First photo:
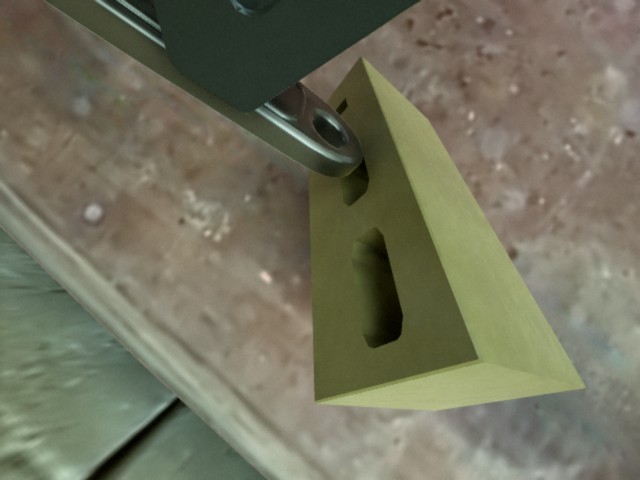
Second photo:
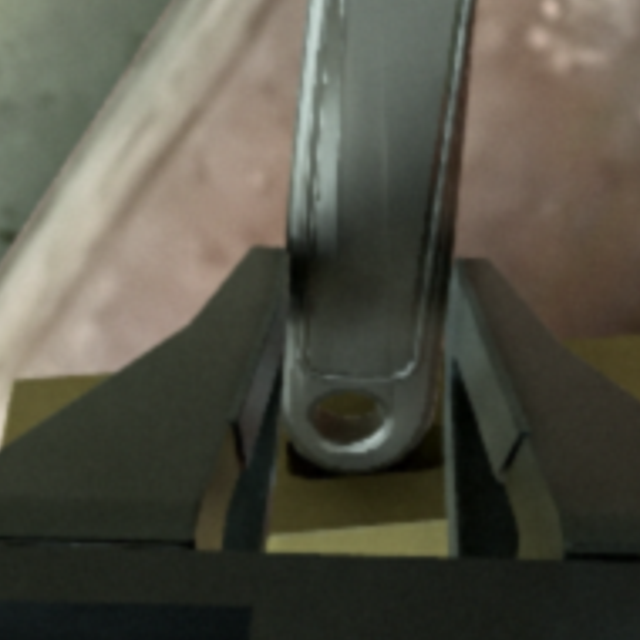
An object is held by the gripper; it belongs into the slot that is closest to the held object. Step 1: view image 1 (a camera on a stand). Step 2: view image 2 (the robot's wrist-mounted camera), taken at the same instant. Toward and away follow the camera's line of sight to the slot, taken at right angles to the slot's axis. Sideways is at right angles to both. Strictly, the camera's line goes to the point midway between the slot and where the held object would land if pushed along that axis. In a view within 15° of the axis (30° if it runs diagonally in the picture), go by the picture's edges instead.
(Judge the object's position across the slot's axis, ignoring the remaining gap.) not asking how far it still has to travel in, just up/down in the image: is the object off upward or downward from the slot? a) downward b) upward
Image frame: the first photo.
b

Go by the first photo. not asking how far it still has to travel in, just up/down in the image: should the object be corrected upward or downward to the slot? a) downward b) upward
a

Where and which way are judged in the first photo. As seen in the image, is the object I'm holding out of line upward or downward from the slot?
upward

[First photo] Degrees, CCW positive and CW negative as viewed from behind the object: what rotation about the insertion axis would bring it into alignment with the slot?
5°

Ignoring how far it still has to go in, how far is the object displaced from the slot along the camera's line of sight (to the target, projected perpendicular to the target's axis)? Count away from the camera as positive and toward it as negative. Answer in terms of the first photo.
-4.8 mm

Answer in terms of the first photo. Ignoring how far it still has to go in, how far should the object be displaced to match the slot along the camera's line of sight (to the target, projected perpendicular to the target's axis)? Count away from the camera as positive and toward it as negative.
+4.8 mm

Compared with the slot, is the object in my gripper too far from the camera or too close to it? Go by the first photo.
It's too close to the camera.

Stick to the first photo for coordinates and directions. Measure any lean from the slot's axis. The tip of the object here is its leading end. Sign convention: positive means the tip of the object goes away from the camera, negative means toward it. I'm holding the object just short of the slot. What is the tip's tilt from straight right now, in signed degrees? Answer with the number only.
-4
